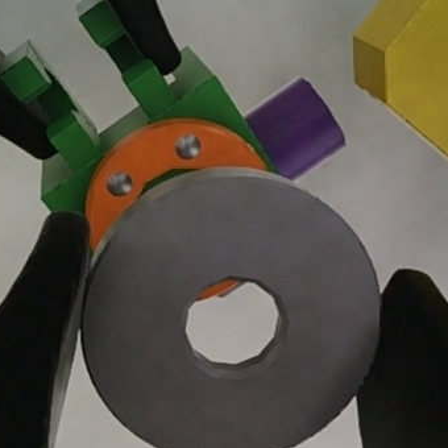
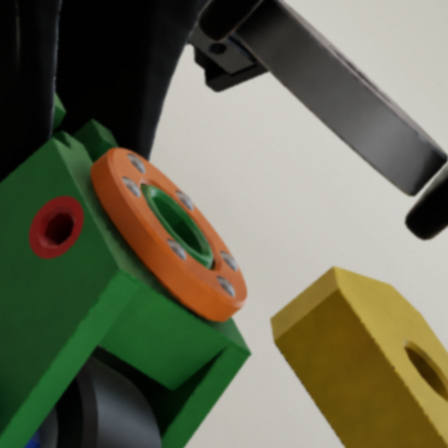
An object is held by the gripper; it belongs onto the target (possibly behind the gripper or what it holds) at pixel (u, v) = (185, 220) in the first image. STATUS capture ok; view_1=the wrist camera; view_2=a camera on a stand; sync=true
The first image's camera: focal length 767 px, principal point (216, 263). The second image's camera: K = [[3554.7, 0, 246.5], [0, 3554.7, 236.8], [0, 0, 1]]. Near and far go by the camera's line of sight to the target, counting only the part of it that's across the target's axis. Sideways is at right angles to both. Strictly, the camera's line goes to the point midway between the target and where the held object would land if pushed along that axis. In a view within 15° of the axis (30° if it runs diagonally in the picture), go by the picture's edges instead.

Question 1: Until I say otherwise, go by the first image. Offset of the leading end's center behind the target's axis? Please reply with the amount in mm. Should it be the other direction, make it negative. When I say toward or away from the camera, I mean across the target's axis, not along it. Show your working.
The first image: leading end at (225, 306), target at (185, 220)
The second image: leading end at (323, 114), target at (184, 221)
Let g be the gap along the axis, d the offset away from the first image's camera, and s the offset to the right in the first image
s ≈ 0.5 mm
In the first image it looks 15.7 mm out along the axis: 0.4 g + 0.92 d = 15.7
In the second image it looks 33.5 mm out along the axis: 0.97 g - 0.19 d + 0.14 s = 33.5
Solving: g = 34.8 mm, d = 1.9 mm
=> +1.9

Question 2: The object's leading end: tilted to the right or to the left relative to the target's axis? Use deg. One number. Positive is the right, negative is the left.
+1

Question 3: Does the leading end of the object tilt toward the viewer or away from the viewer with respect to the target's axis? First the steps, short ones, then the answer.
Leading end at (225, 306)
10 mm back along its center line: (234, 327)
If it were straight, that would be at (239, 336)
The difference has a component of 9.8 px toward the viewer
At about 5.48 px/mm, that's 9.8 / 5.48 = 1.8 mm
Its rear end leans asin(1.8 / 10) = 10° that way, so its leading end points away from the viewer
=> away

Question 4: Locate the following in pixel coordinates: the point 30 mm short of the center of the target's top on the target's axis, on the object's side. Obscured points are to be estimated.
(213, 285)

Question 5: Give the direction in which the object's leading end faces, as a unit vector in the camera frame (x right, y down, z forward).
[-0.12, -0.27, 0.96]

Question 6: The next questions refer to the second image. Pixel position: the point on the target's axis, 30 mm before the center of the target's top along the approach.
(300, 123)

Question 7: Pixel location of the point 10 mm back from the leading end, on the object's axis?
(358, 76)

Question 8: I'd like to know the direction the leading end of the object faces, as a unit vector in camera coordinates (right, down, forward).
[-0.68, 0.73, 0.09]

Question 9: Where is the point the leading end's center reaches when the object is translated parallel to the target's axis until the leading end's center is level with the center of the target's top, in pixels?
(188, 229)

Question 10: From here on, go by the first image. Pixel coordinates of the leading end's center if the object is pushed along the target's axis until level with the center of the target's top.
(191, 228)
